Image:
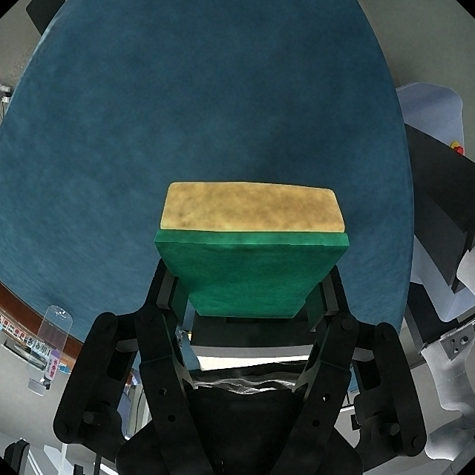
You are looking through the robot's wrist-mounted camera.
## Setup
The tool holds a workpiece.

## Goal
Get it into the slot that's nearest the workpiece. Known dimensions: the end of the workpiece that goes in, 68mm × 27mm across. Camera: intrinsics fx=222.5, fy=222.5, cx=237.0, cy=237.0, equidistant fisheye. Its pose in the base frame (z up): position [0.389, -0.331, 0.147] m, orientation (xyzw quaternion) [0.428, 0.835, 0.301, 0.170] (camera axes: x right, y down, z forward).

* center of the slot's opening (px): (272, 304)
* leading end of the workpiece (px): (246, 301)
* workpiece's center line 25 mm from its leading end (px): (247, 289)
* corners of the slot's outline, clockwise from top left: (225, 288), (315, 286), (322, 319), (222, 323)
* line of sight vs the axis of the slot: 33°
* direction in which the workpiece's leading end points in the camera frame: [0.02, 0.55, 0.83]
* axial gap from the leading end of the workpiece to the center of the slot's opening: 4.9 mm
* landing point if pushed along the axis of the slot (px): (246, 304)

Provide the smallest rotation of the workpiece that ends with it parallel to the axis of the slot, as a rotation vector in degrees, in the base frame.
[10, -13, 1]

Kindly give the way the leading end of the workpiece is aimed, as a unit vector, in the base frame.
[0.78, 0.57, -0.27]

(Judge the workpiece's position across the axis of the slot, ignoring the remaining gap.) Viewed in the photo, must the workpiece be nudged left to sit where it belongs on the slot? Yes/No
No

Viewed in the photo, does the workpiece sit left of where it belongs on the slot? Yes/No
Yes

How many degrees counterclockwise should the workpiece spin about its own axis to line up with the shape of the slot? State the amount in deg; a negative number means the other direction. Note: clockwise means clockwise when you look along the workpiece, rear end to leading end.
1

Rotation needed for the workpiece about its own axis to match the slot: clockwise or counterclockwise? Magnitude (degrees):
1° counterclockwise

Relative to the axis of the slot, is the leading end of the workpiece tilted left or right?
left

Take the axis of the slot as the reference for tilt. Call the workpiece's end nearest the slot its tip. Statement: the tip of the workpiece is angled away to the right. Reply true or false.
false

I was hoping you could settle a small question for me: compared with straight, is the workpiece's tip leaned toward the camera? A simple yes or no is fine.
No

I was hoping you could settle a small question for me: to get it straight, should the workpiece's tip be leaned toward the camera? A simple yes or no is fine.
Yes
